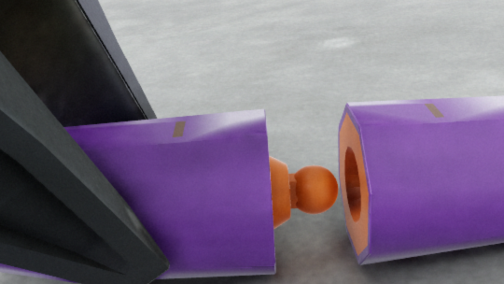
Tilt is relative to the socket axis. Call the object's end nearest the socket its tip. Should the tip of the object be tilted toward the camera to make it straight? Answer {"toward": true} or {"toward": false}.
{"toward": false}

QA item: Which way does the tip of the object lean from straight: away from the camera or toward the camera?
The tip leans 2° toward the camera.

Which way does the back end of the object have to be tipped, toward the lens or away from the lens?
Toward the lens

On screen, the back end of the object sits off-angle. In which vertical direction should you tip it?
Down

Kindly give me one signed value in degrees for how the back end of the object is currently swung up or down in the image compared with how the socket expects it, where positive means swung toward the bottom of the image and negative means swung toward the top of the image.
-3°

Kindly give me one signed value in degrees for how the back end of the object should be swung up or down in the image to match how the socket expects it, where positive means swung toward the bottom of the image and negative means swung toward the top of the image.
+3°
